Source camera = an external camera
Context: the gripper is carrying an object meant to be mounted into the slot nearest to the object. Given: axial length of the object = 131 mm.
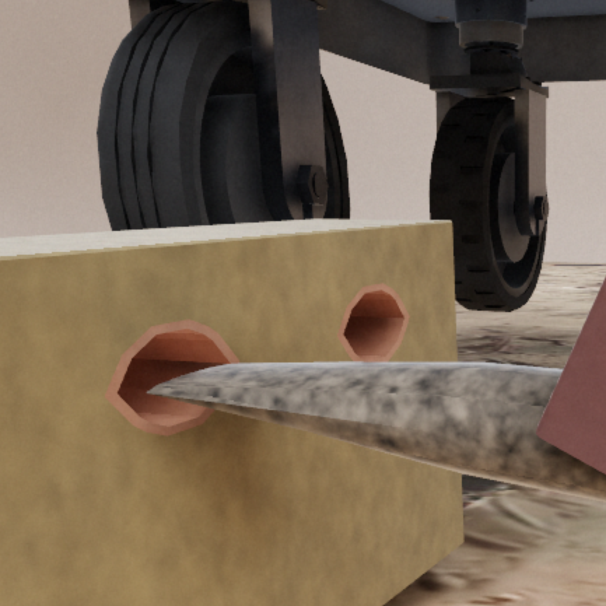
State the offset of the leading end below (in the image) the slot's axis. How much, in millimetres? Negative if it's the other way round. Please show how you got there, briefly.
Leading end at [195, 377], slot at [178, 377]
Gap along the axis ≈ 3.1 mm
Pushed straight in, it lands at [177, 376]
Its miss has a component of 0.5 px up in the image
Scale that way ≈ 7.24 px/mm
Offset = 0.5 / 7.24 = 0.1 mm
Final answer: -0.1
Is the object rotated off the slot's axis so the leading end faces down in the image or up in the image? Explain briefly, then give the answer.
Leading end at [195, 377]
30 mm back along its center line: [394, 406]
If it were straight, that would be at [389, 389]
The difference has a component of 17.3 px down in the image
At about 7.62 px/mm, that's 17.3 / 7.62 = 2.3 mm
Its back end leans asin(2.3 / 30) = 4° that way, so its leading end points up in the image
Final answer: Up
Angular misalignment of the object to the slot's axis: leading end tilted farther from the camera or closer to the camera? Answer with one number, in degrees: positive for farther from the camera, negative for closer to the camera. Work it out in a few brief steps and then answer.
If it were straight, the object would be seen about 54° from end-on
It's seen about 58° from end-on
Its back end leans 58 - 54 = 4° farther from the camera, so its leading end points closer to the camera
Final answer: -4
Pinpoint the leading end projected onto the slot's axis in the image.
[196, 378]
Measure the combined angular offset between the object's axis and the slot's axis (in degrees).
6°
